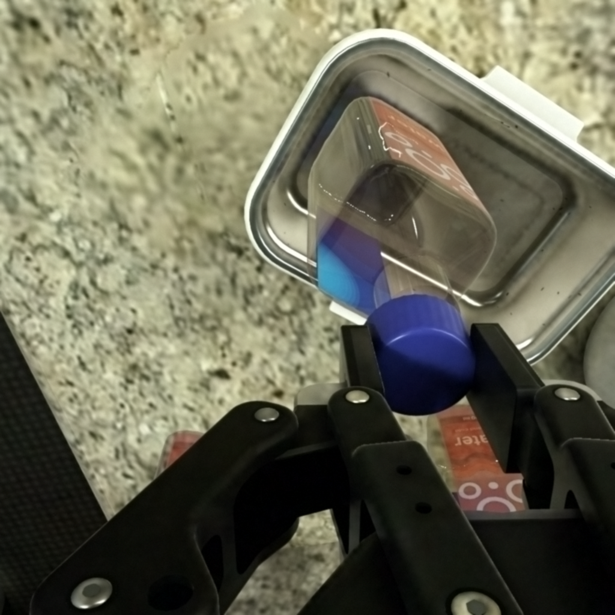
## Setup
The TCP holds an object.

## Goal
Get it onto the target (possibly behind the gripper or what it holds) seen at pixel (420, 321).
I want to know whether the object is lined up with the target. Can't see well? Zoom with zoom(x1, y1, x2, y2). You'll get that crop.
zoom(310, 220, 490, 400)
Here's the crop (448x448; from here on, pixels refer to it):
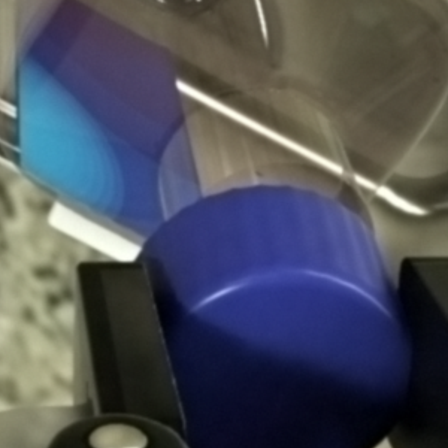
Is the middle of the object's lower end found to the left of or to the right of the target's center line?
Left
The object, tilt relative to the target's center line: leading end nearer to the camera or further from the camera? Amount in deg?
Nearer, 2°
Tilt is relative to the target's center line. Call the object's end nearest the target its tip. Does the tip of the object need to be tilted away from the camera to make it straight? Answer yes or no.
yes
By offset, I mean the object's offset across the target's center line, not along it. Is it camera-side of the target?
Yes.
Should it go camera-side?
No.
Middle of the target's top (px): (274, 252)
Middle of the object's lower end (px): (255, 299)
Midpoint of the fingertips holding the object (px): (268, 343)
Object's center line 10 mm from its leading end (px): (269, 350)
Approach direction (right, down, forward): [0.01, -0.50, 0.87]
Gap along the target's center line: 17.3 mm
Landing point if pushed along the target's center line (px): (236, 225)
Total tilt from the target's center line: 2°
